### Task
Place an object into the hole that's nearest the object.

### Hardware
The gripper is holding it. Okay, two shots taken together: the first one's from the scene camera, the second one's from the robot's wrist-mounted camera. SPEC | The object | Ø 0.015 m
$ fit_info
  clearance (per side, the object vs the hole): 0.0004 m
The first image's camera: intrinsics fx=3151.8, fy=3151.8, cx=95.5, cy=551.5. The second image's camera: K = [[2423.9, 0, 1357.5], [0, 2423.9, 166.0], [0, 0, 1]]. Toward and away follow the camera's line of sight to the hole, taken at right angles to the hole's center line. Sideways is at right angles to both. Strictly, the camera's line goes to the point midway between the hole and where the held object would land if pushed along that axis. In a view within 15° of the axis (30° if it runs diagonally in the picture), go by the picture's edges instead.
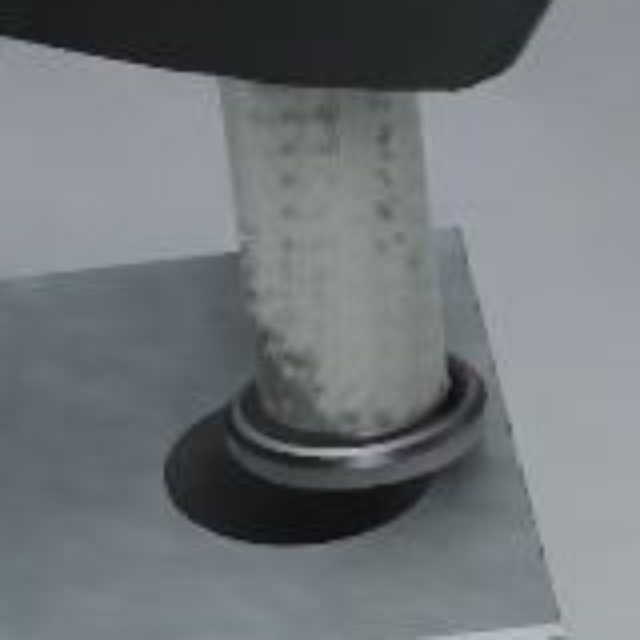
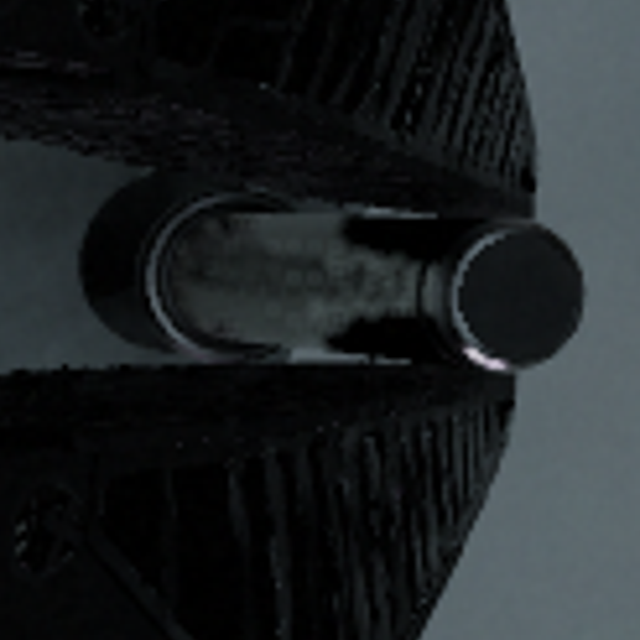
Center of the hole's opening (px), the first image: [300, 464]
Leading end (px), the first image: [357, 428]
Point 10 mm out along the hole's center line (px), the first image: [287, 317]
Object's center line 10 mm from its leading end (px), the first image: [339, 271]
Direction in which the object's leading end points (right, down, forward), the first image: [0.14, 0.86, 0.50]
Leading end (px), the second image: [227, 275]
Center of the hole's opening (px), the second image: [180, 260]
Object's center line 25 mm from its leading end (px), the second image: [338, 283]
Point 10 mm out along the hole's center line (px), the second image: [218, 276]
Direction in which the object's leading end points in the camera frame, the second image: [-0.69, 0.01, 0.73]
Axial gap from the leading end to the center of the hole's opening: 1.8 mm
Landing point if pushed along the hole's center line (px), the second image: [220, 273]
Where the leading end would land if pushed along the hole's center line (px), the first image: [359, 454]
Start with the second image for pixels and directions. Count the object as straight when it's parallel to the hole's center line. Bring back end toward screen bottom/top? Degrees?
Toward screen bottom, 6°
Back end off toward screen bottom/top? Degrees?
Toward screen top, 6°
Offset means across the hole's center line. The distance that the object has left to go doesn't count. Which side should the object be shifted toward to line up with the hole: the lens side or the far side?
the lens side
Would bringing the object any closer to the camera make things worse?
No
